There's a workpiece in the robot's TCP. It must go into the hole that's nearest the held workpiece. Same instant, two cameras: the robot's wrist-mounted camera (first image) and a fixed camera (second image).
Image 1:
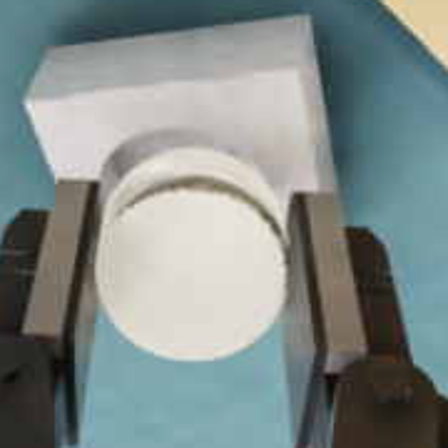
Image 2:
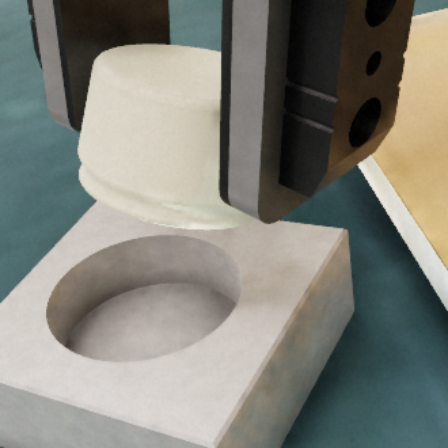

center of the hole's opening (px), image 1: (184, 200)
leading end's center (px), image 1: (192, 232)
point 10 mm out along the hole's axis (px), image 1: (175, 235)
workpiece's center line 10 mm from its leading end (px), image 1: (192, 255)
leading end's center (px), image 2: (172, 187)
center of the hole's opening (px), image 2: (141, 293)
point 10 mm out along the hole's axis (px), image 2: (128, 245)
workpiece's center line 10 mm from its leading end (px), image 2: (184, 127)
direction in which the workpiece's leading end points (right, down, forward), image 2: [-0.10, 0.87, 0.48]
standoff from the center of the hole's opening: 17.5 mm
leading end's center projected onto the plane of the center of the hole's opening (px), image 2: (191, 274)
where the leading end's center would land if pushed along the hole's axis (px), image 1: (207, 169)
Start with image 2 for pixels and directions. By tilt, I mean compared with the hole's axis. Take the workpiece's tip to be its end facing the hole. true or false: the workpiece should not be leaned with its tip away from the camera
false
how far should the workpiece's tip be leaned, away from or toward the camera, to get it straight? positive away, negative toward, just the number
+6°
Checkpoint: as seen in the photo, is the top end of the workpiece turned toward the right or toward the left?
right
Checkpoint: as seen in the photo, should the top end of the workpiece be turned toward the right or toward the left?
left
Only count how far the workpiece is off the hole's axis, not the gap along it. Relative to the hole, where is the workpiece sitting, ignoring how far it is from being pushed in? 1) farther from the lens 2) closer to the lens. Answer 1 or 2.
1
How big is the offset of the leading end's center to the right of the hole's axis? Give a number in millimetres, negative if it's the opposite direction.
8.9
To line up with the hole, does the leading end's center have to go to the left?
yes
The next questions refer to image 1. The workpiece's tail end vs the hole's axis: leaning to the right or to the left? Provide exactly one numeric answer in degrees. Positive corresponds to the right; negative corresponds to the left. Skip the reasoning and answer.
5
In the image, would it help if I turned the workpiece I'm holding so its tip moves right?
Yes
